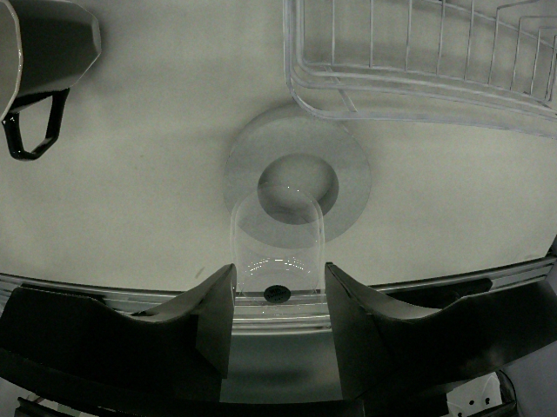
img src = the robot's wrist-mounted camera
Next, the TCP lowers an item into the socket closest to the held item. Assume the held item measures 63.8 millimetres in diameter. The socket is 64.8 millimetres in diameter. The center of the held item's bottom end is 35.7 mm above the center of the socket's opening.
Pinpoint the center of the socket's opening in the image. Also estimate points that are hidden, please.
(298, 191)
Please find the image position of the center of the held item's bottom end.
(276, 224)
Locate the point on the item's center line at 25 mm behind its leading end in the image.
(277, 245)
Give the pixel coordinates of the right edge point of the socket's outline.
(339, 187)
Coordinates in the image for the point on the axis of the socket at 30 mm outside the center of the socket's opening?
(302, 212)
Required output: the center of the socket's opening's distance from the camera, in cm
22.3 cm
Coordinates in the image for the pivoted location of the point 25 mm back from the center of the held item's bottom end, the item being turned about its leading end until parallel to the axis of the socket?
(277, 248)
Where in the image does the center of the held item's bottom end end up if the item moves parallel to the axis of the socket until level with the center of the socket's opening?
(275, 198)
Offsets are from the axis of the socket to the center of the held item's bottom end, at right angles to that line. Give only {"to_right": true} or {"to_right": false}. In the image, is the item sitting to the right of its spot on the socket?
{"to_right": false}
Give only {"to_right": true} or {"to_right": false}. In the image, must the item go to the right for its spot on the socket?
{"to_right": true}
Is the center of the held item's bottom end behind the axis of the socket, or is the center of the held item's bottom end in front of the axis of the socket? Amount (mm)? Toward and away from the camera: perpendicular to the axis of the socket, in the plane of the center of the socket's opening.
Behind, 4.0 mm
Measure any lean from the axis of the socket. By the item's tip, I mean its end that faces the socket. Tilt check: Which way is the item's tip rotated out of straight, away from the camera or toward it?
The tip is rotated 4° away from the camera.
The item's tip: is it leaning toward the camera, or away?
away
